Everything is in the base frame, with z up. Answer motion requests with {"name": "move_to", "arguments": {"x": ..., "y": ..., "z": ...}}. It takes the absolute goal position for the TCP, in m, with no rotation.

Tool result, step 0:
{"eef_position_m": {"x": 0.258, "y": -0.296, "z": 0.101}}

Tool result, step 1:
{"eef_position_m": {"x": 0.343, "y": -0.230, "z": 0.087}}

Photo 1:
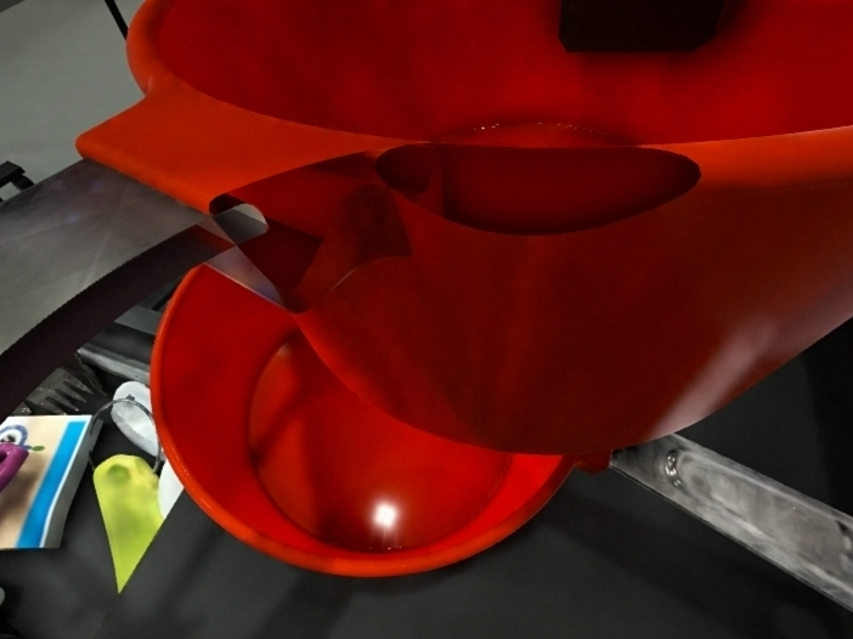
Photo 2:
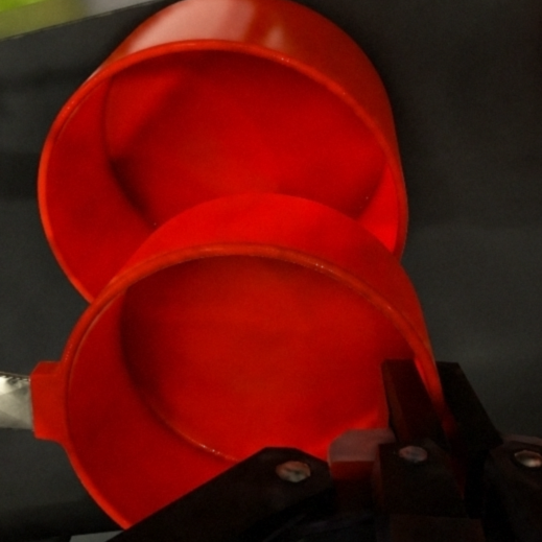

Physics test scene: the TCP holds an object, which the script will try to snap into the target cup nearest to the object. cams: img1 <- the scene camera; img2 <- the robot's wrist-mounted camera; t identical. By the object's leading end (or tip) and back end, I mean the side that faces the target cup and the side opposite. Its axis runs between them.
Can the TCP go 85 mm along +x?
{"name": "move_to", "arguments": {"x": 0.428, "y": -0.230, "z": 0.087}}
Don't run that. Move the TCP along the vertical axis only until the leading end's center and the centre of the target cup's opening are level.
{"name": "move_to", "arguments": {"x": 0.343, "y": -0.230, "z": 0.064}}
